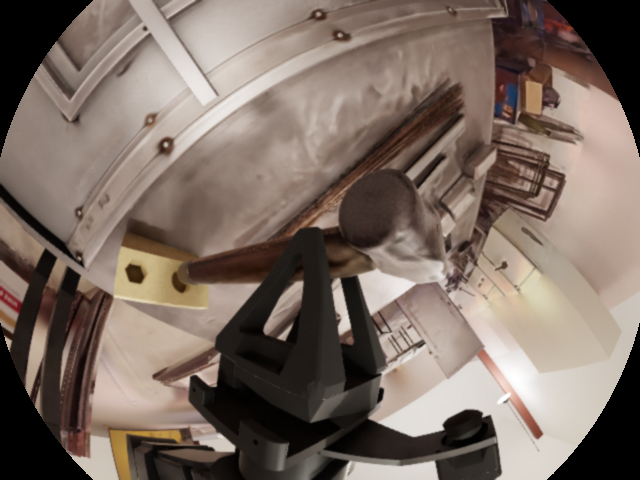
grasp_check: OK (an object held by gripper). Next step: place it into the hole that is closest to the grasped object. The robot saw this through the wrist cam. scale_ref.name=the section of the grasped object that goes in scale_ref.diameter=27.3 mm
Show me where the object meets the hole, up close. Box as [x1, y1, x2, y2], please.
[150, 220, 250, 320]
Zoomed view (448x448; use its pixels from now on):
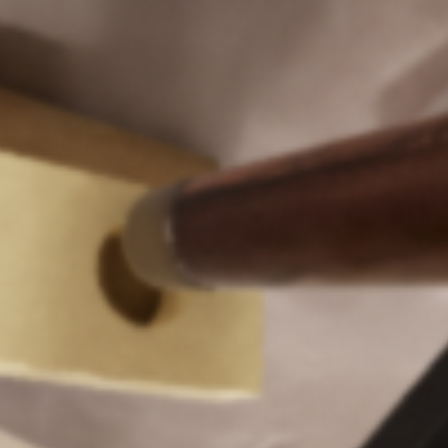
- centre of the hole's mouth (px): (146, 271)
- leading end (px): (164, 238)
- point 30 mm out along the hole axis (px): (185, 254)
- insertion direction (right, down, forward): [-0.80, 0.28, 0.53]
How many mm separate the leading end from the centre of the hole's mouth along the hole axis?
Can't tell exactly at this size: about 3 to 34 mm. A closer look would settle it.
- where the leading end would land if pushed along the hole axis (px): (141, 249)
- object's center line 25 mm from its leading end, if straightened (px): (199, 220)
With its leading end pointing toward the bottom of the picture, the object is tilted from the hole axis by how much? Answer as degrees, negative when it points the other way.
-7
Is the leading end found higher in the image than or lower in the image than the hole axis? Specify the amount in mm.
6 mm higher
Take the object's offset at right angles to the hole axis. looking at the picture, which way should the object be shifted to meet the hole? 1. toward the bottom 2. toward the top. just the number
1
